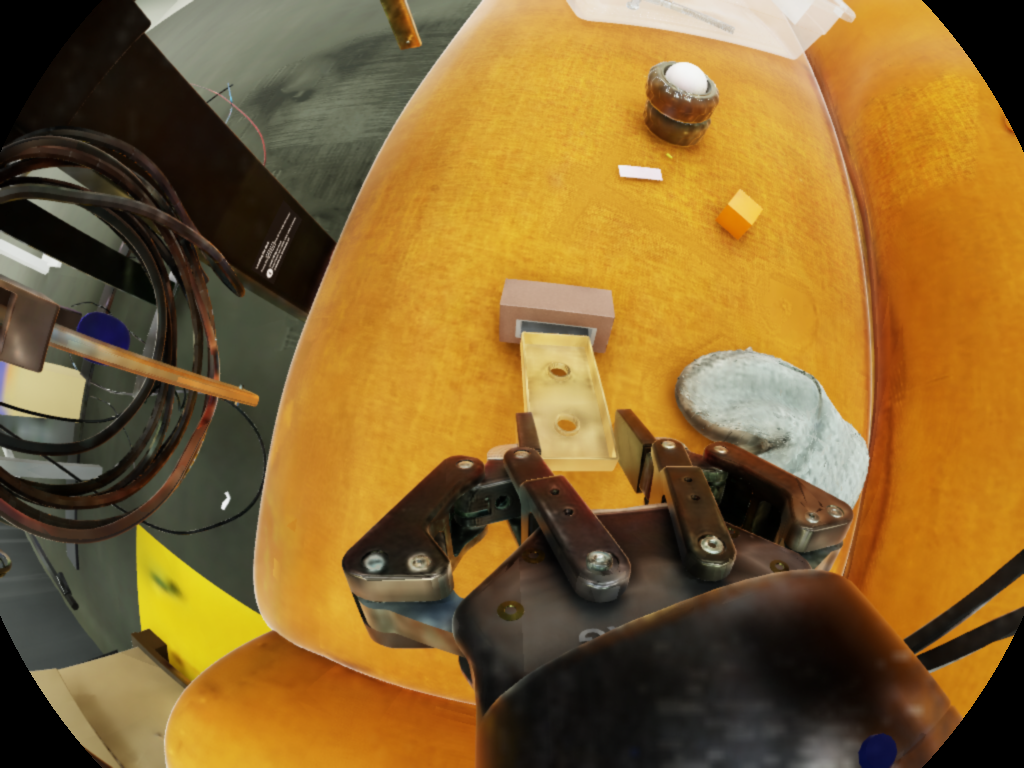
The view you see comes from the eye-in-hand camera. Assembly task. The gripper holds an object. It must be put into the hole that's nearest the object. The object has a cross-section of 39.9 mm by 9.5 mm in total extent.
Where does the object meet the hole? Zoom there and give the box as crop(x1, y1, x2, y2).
crop(440, 270, 680, 510)
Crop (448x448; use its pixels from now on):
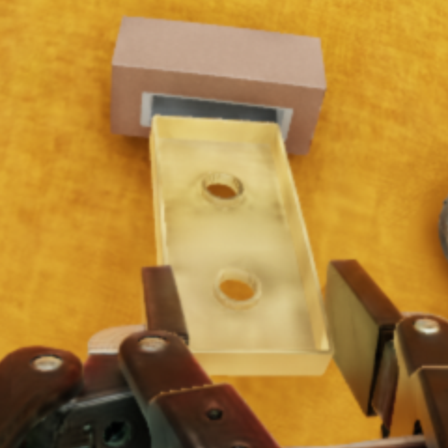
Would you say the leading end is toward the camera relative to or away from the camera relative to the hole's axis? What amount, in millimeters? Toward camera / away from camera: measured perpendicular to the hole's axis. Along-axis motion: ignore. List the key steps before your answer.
Leading end at (214, 130), hole at (215, 117)
Gap along the axis ≈ 8.3 mm
Pushed straight in, it lands at (215, 113)
Its miss has a component of 4.0 px toward the camera
Scale that way ≈ 2.36 px/mm
Offset = 4.0 / 2.36 = 1.7 mm
So: Toward, 1.7 mm
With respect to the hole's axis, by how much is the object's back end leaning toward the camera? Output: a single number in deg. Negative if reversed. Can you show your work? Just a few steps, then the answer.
If it were straight, the object would be seen about 42° from end-on
It's seen about 38° from end-on
Its back end leans 42 - 38 = 4° toward the camera, so its leading end points away from the camera
So: 4
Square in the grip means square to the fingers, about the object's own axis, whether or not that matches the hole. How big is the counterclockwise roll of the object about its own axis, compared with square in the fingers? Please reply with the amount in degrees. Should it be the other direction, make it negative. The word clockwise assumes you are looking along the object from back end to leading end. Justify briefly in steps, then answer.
Across its leading end, its midline runs from (150, 126) to (275, 134)
Square in the fingers, that would run from (150, 130) to (276, 130)
So it's rolled about 4° clockwise
So: -4
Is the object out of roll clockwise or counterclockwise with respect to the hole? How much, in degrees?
Clockwise, 3 degrees
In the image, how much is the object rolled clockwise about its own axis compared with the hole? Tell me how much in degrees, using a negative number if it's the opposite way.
3
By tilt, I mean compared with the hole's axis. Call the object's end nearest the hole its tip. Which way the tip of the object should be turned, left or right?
It should be turned to the right.
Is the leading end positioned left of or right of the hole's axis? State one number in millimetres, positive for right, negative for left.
-0.3
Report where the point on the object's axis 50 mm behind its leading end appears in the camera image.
(232, 247)
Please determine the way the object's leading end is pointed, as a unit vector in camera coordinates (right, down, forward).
[-0.02, -0.70, 0.71]
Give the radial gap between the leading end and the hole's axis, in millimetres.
1.7 mm
